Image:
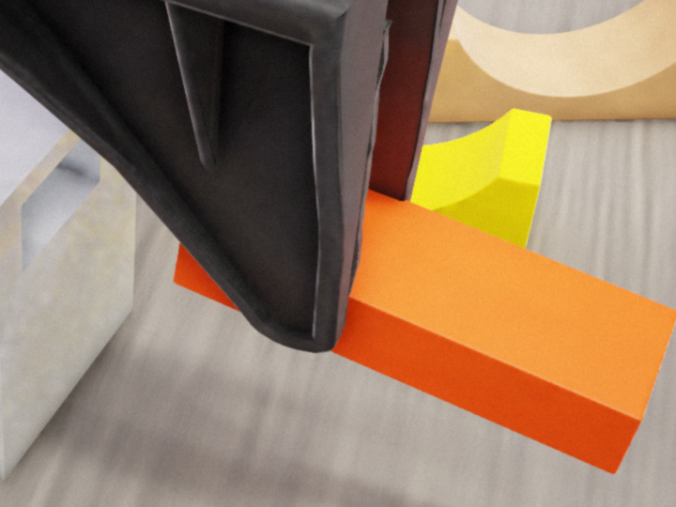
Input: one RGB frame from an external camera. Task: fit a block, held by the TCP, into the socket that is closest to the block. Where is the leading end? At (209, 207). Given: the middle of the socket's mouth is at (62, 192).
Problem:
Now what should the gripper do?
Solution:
Tilt the block's back end 3° up in the image and 4° toward the camera, pivoting on its leading end. Move the block 6.2 mm down in the image and 1.0 mm toward the camera. Then push it straight in.

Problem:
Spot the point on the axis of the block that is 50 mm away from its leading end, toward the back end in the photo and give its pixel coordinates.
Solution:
(490, 325)

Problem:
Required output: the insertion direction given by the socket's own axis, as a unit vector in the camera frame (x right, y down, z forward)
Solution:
[-0.90, -0.31, 0.31]

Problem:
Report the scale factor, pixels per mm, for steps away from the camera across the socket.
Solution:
2.2

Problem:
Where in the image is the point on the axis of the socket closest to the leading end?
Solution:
(195, 241)

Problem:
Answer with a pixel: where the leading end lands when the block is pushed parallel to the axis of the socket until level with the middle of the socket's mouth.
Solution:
(76, 160)

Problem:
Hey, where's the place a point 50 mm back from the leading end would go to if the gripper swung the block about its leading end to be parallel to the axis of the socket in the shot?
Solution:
(494, 308)
